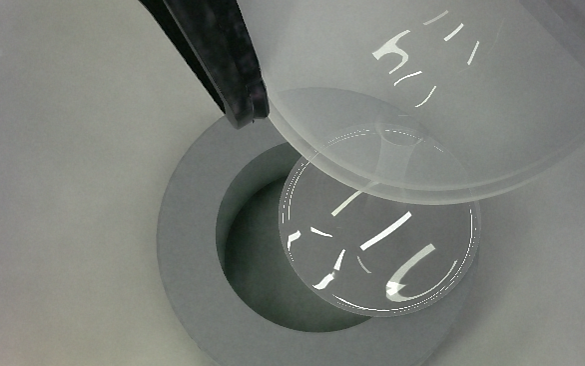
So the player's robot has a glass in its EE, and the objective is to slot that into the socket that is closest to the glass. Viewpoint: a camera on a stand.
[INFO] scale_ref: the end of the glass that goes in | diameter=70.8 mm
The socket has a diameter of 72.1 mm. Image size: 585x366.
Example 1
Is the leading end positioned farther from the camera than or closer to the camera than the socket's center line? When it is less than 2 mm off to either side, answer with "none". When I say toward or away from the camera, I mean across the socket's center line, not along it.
Farther
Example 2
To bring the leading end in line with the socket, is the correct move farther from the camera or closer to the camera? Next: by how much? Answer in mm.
7.6 mm closer
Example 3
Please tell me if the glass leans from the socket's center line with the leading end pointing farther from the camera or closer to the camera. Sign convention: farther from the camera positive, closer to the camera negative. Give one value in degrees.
0
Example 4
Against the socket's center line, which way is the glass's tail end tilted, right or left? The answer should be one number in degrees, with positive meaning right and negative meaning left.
0
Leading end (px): (378, 219)
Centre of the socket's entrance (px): (316, 230)
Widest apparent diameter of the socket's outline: 204 px
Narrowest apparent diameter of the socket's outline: 193 px
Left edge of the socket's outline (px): (217, 215)
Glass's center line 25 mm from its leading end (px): (384, 195)
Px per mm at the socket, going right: 2.8
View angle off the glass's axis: 19°
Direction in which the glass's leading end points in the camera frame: [0.04, 0.33, 0.94]
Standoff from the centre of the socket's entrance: 0.5 mm
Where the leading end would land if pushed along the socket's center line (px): (378, 219)
